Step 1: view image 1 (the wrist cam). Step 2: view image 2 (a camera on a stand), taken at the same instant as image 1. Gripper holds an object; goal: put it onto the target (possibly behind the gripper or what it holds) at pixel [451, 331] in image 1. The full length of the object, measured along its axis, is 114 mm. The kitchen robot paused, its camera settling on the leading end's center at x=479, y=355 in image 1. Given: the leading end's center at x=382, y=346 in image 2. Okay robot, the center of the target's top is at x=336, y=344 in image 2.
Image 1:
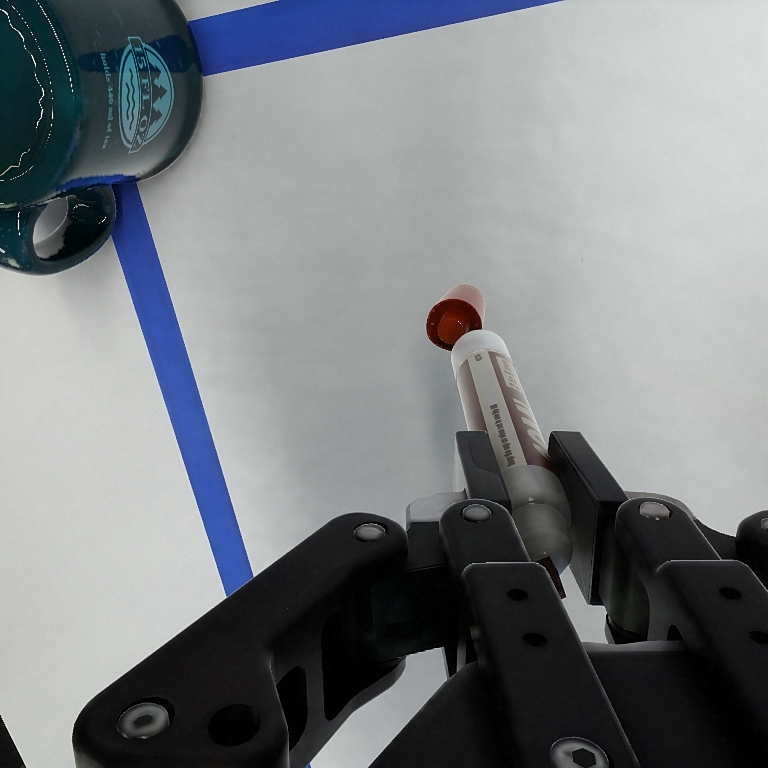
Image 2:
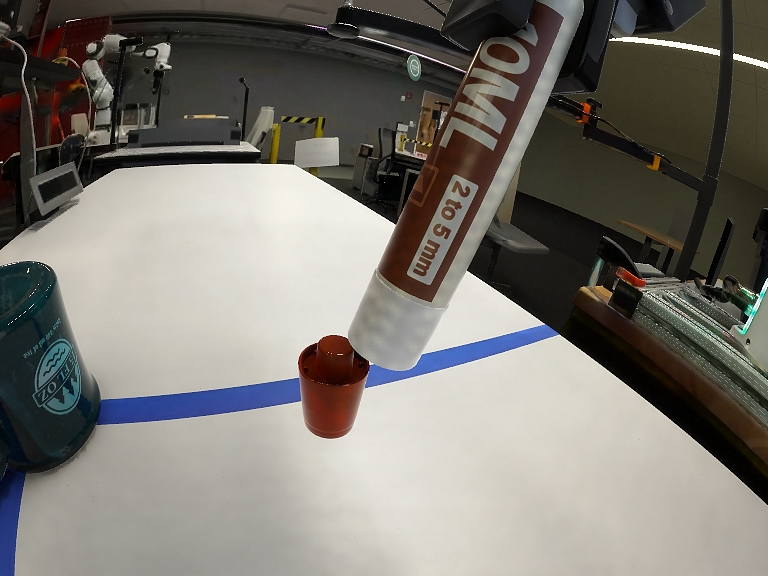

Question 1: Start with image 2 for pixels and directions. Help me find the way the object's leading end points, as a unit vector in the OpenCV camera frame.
[-0.40, 0.85, 0.34]
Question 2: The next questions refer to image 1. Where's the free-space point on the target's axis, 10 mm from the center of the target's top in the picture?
x=445, y=342
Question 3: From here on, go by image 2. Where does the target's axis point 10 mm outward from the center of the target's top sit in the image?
x=339, y=309
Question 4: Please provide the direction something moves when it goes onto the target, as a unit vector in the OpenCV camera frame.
[-0.16, 0.89, 0.43]
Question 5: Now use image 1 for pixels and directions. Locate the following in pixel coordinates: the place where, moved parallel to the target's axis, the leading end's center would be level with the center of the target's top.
x=480, y=351
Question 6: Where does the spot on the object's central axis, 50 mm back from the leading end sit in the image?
x=503, y=430
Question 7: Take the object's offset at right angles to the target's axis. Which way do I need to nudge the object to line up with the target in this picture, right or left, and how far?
Left, 11.1 mm
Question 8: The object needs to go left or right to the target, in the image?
Left
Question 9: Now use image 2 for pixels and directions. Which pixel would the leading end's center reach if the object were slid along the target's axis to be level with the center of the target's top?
x=380, y=357
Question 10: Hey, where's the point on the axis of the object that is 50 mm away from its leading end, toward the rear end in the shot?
x=481, y=141
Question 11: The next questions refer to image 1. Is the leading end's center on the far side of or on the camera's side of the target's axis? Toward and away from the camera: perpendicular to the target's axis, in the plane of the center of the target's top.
Far side
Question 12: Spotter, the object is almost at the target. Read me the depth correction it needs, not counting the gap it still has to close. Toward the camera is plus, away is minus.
+2.6 mm
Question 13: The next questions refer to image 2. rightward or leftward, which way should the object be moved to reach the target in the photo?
leftward
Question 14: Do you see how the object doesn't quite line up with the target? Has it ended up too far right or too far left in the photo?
It's ended up too far right.
